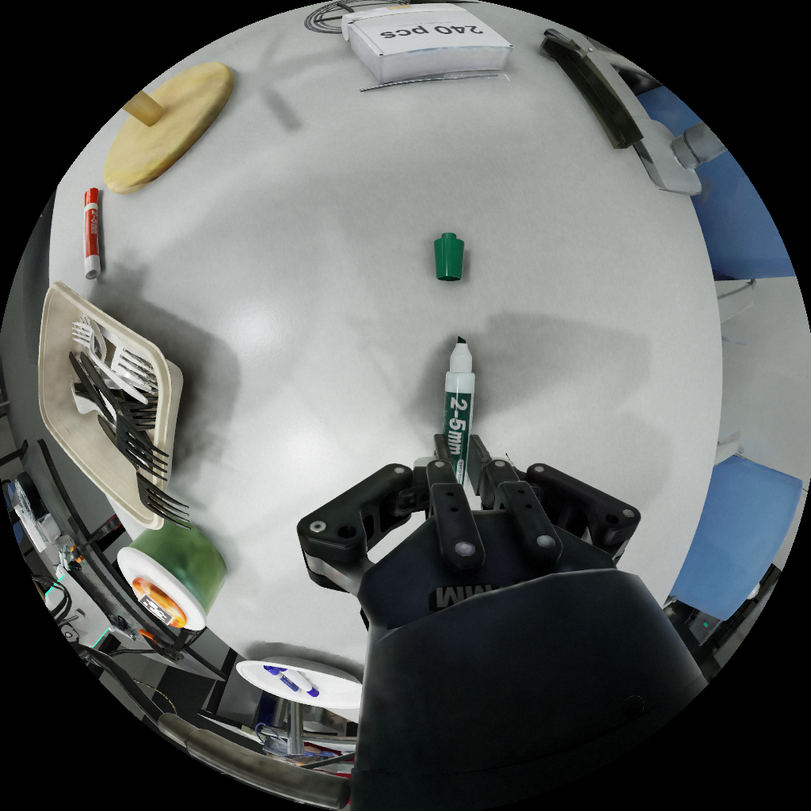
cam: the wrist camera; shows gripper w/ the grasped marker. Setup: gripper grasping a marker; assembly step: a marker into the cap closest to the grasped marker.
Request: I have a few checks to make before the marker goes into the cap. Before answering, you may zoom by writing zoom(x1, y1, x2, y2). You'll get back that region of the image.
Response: zoom(390, 260, 530, 400)
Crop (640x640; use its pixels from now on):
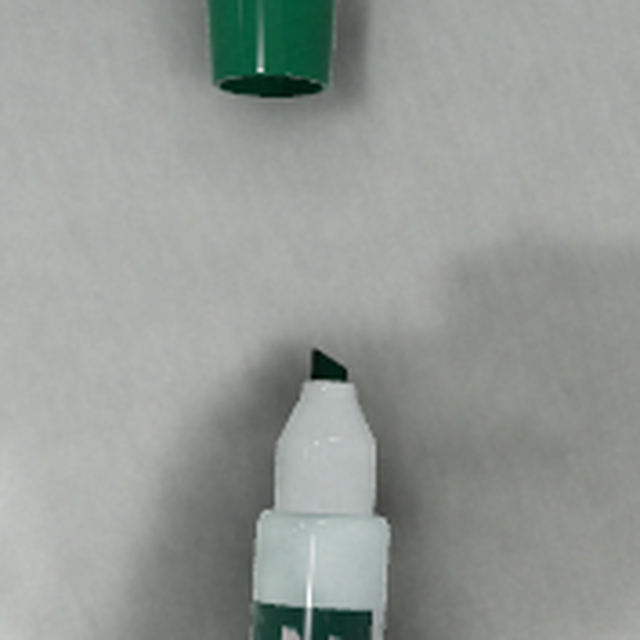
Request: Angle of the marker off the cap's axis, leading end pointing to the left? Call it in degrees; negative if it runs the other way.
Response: 0
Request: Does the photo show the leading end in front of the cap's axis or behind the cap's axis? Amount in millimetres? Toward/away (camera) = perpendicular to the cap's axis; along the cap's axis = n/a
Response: Hard to tell from this view: probably between 0 mm and 11 mm behind. A closer look or another angle would help.
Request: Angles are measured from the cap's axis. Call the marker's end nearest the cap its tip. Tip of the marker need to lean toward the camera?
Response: Yes
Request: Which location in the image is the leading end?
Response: (323, 348)
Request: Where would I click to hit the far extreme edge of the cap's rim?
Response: (272, 96)
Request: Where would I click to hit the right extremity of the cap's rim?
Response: (323, 88)
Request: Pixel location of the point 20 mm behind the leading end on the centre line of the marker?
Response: (317, 500)
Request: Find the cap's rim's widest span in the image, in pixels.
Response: 104
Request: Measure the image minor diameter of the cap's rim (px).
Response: 20
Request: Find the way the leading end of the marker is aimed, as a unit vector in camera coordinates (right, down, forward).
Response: [0.04, -0.99, -0.13]
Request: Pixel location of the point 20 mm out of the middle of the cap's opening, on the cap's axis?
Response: (269, 237)
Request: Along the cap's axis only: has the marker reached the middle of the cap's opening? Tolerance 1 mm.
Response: No
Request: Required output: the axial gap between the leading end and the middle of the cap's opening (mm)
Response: 34
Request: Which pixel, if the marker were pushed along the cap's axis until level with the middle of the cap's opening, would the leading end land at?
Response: (327, 92)
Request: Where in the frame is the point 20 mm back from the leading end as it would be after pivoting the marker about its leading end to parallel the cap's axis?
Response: (317, 499)
